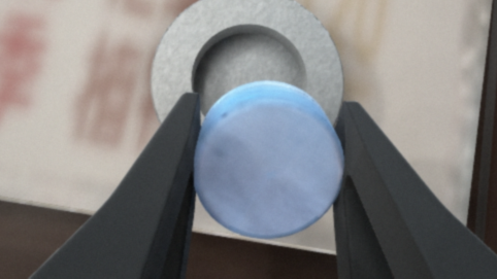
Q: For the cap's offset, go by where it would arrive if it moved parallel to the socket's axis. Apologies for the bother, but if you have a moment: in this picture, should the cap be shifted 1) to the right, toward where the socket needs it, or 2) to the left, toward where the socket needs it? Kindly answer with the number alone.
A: 2
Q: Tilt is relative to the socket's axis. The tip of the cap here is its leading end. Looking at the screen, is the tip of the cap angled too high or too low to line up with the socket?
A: Too high
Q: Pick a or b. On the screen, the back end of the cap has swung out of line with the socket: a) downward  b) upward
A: a
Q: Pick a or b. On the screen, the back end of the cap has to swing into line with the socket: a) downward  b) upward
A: b
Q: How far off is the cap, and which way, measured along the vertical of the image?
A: 21.5 mm toward the bottom
